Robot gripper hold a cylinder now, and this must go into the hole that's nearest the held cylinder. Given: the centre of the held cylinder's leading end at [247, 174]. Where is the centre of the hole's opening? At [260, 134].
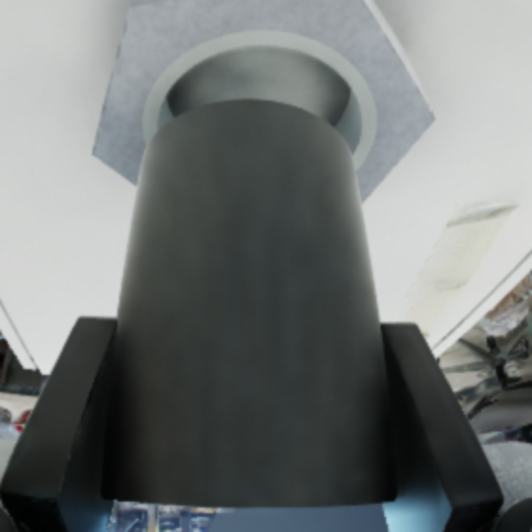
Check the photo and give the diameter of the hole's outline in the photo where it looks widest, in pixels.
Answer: 205
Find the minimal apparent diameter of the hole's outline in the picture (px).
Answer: 155
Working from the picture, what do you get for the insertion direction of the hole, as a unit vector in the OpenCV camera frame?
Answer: [-0.02, -0.81, 0.58]
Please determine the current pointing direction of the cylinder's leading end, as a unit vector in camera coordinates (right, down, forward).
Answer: [-0.01, -0.87, 0.50]
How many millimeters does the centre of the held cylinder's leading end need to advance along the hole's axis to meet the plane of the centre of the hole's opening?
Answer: 11.3 mm
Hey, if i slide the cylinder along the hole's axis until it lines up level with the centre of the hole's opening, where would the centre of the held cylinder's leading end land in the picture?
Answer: [247, 137]
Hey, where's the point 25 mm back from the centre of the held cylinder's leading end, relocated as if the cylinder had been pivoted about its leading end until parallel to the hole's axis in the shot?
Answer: [249, 280]
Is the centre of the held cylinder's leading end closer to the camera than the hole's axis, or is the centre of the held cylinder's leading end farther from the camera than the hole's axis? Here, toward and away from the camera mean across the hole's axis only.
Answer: farther
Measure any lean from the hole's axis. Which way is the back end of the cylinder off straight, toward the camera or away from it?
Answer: Away from the camera, by 5°.
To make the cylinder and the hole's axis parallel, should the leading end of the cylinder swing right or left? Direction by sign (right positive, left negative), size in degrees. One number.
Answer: -1
